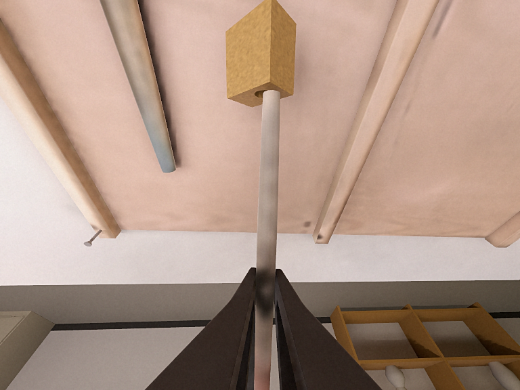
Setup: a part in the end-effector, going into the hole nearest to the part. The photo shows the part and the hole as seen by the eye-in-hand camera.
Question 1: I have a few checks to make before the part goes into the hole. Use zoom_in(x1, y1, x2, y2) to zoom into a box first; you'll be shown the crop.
zoom_in(210, 70, 340, 200)
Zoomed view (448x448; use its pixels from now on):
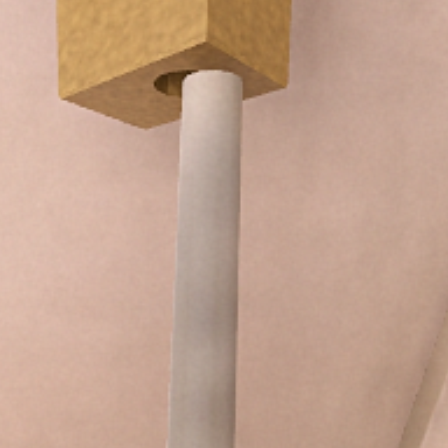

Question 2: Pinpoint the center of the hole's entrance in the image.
(186, 84)

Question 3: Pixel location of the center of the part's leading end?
(212, 82)

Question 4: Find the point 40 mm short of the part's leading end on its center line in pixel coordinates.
(203, 380)

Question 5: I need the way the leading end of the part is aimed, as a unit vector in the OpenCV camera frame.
[0.02, -0.98, -0.18]

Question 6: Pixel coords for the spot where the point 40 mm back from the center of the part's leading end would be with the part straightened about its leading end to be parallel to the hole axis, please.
(206, 381)

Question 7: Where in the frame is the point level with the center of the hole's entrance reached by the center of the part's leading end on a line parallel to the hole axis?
(213, 58)

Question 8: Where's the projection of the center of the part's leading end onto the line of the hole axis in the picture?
(186, 106)

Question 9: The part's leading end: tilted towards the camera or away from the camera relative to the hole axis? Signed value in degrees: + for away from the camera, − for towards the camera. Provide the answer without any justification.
-1

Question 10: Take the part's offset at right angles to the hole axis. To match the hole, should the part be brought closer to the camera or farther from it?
Farther

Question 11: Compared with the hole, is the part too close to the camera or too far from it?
Too close
